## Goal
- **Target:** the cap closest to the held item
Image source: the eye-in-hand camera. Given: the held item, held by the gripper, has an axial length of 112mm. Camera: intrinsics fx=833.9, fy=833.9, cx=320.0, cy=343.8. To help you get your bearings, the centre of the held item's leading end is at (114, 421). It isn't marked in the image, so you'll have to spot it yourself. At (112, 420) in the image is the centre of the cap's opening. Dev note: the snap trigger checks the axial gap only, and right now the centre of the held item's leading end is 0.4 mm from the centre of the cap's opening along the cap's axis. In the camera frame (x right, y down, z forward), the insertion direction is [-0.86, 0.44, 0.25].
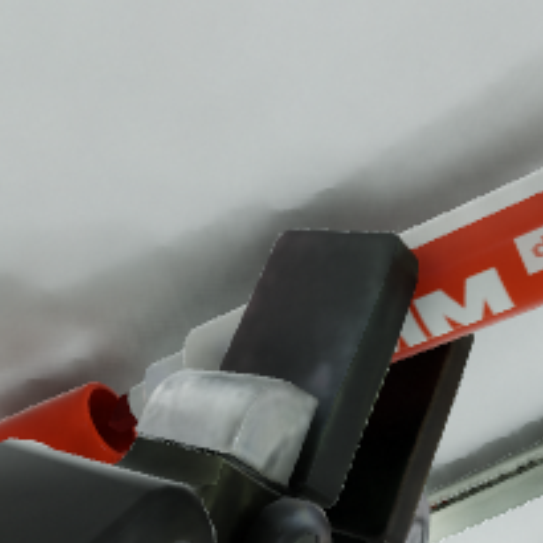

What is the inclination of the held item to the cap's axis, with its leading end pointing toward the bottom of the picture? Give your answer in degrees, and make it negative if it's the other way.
-4
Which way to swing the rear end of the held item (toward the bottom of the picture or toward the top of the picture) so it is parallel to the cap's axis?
up
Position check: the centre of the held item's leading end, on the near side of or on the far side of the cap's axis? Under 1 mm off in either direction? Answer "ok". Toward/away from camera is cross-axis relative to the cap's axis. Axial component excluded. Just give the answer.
ok
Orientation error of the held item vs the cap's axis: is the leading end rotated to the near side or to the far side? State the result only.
far side
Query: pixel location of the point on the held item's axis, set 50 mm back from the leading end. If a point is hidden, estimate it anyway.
(378, 312)
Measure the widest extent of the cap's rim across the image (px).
71 px
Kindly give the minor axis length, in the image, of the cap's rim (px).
36 px
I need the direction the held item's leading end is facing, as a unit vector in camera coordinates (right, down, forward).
[-0.87, 0.36, 0.34]
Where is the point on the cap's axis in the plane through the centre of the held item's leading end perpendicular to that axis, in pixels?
(114, 419)
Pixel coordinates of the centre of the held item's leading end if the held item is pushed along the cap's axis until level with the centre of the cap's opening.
(112, 422)
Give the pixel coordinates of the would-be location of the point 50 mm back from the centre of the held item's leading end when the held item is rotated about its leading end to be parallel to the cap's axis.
(374, 287)
